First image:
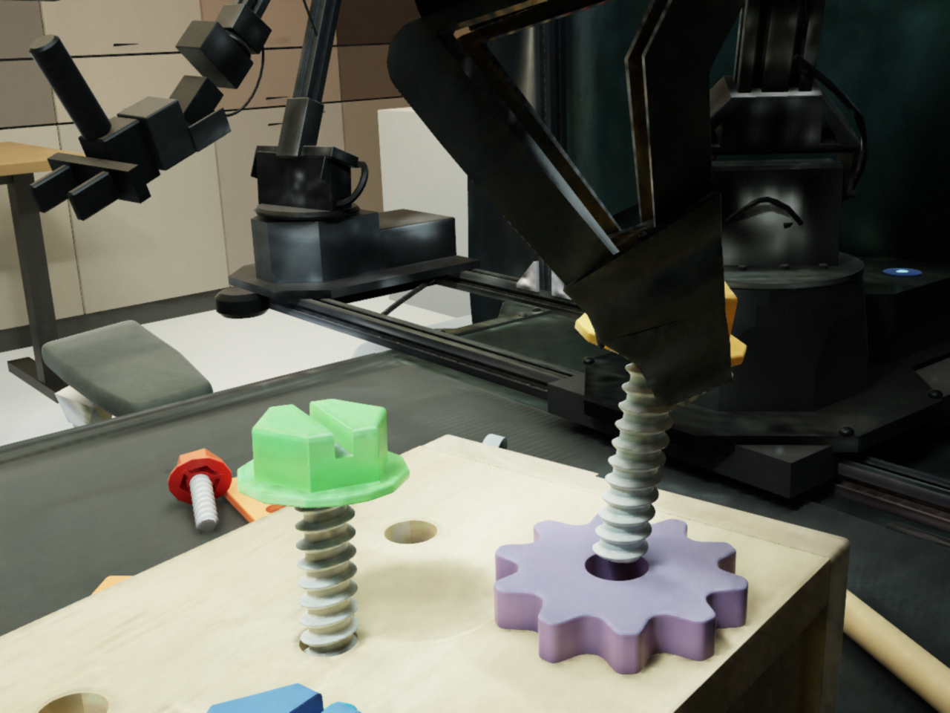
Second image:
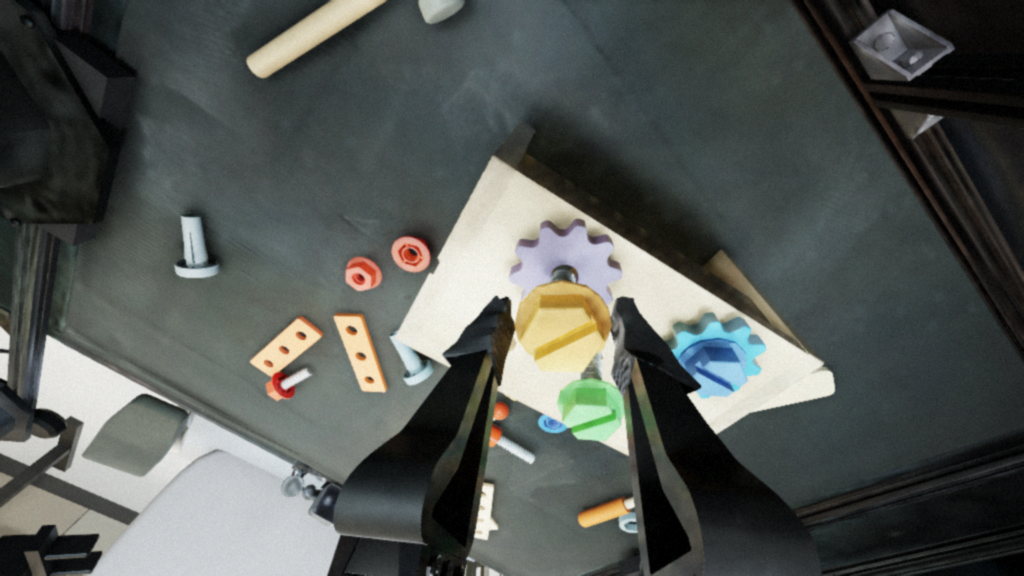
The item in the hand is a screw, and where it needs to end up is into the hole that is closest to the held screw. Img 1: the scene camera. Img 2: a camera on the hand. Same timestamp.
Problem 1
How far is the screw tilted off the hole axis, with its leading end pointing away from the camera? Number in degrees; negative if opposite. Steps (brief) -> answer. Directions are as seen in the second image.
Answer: Leading end at (563, 279)
50 mm back along its center line: (563, 329)
If it were straight, that would be at (565, 349)
The difference has a component of 18.8 px closer to the camera
At about 2.2 px/mm, that's 18.8 / 2.2 = 8.5 mm
Its back end leans asin(8.5 / 50) = 10° that way, so its leading end points farther from the camera
=> 10
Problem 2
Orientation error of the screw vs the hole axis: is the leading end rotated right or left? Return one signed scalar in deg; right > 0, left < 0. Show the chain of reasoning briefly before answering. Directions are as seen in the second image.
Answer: Leading end at (563, 279)
50 mm back along its center line: (563, 329)
If it were straight, that would be at (565, 349)
The difference has a component of 1.6 px left
At about 2.84 px/mm, that's 1.6 / 2.84 = 0.6 mm
Its back end leans asin(0.6 / 50) = 1° that way, so its leading end points right
=> 1
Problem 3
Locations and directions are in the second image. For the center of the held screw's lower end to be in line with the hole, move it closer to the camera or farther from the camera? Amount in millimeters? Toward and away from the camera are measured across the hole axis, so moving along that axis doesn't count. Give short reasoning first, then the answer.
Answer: The second image: leading end at (563, 279), hole at (564, 277)
The first image: leading end at (616, 554), hole at (616, 565)
Let g be the gap along the axis, d the offset away from the second image's camera, and s the offset to the right in the second image
s ≈ -0.3 mm
In the second image it looks 1.2 mm out along the axis: 0.5 g + 0.87 d = 1.2
In the first image it looks 2.2 mm out along the axis: 0.89 g - 0.03 d - 0.46 s = 2.2
Solving: g = 2.3 mm, d = 0.0 mm
=> 0.0 mm
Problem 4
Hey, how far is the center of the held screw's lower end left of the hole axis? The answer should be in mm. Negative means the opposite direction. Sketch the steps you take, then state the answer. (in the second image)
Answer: Leading end at (563, 279), hole at (564, 277)
Gap along the axis ≈ 2.3 mm
Pushed straight in, it lands at (563, 277)
Its miss has a component of 0.6 px left
Scale that way ≈ 2.1 px/mm
Offset = 0.6 / 2.1 = 0.3 mm
=> 0.3
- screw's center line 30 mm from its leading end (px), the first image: (642, 421)
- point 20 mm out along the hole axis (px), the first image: (617, 477)
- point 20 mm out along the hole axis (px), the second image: (564, 300)
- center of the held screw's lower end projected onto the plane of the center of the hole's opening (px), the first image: (616, 564)
